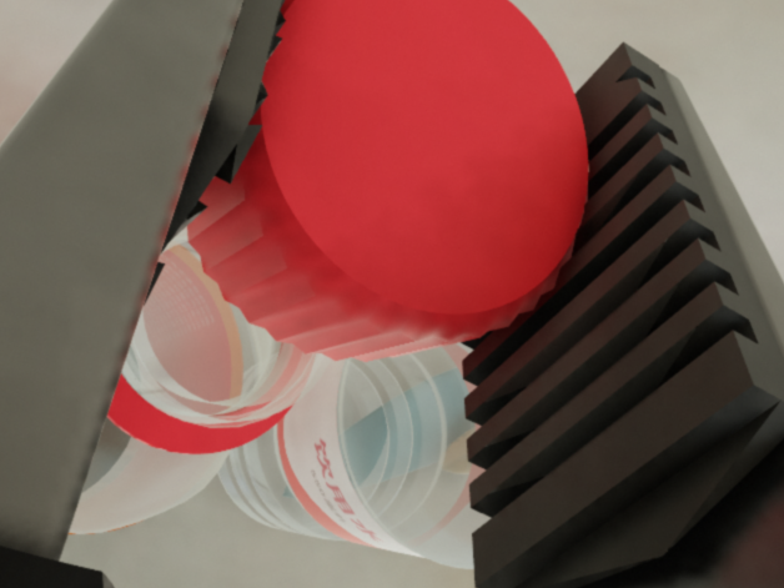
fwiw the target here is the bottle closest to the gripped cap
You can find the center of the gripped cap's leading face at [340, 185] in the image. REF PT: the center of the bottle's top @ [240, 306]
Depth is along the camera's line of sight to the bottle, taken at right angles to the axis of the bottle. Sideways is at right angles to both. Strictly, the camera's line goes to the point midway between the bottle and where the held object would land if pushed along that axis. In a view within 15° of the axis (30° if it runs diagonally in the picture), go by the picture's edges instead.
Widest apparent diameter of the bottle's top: 224 px
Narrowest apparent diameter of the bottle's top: 210 px
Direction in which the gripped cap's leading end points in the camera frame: [-0.43, 0.27, 0.86]
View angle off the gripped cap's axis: 30 deg
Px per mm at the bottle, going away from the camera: 8.4
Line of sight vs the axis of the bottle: 21 deg
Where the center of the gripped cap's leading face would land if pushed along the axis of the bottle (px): [228, 252]
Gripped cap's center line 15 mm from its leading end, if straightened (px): [428, 134]
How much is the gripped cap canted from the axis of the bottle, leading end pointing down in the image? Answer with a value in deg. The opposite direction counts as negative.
1
